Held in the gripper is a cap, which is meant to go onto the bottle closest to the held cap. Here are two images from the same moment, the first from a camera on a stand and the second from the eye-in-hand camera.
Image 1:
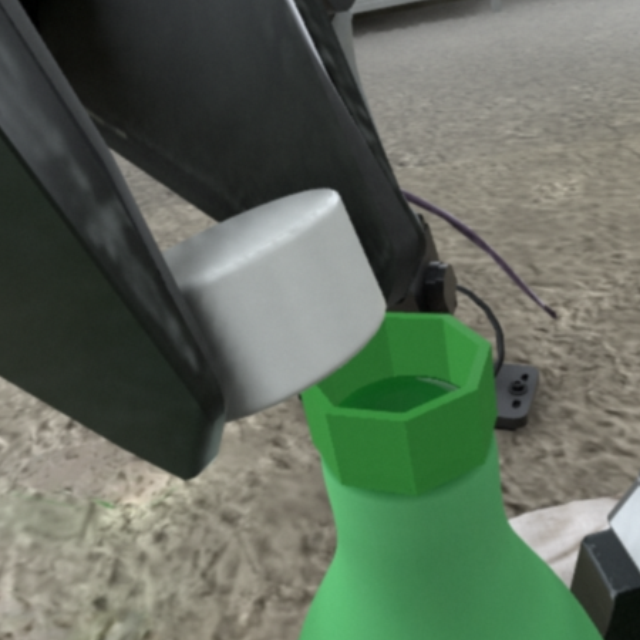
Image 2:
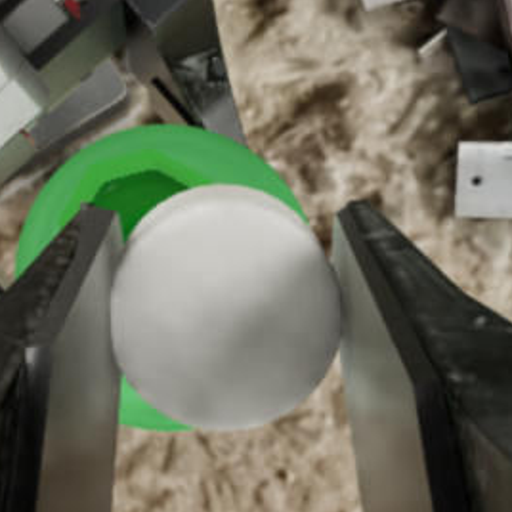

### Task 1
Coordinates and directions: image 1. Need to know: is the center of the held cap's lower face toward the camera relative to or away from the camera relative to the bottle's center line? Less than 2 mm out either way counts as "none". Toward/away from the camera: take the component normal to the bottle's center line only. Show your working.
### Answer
Bottom at [271, 355], bottle at [392, 359]
Gap along the axis ≈ 5.9 mm
Pushed straight on, it lands at [281, 394]
Its miss has a component of 11.3 px toward the camera
Scale that way ≈ 4.54 px/mm
Offset = 11.3 / 4.54 = 2.5 mm
So: Toward
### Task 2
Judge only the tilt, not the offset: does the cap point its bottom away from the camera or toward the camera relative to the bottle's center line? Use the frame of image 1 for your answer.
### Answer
Toward
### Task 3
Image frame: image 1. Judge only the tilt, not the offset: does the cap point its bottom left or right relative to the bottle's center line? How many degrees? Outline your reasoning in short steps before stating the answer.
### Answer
Bottom at [271, 355]
10 mm back along its center line: [234, 281]
If it were straight, that would be at [252, 281]
The difference has a component of 18.7 px left
At about 8.78 px/mm, that's 18.7 / 8.78 = 2.1 mm
Its top leans asin(2.1 / 10) = 12° that way, so its bottom points right
So: 12 deg right
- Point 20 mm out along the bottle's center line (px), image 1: [368, 213]
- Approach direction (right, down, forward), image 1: [0.19, 0.87, 0.46]
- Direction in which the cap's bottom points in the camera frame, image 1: [0.40, 0.87, 0.28]
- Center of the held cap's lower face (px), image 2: [221, 290]
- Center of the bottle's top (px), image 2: [141, 230]
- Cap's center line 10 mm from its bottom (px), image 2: [223, 307]
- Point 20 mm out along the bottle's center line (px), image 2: [131, 214]
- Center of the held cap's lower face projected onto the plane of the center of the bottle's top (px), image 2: [221, 292]
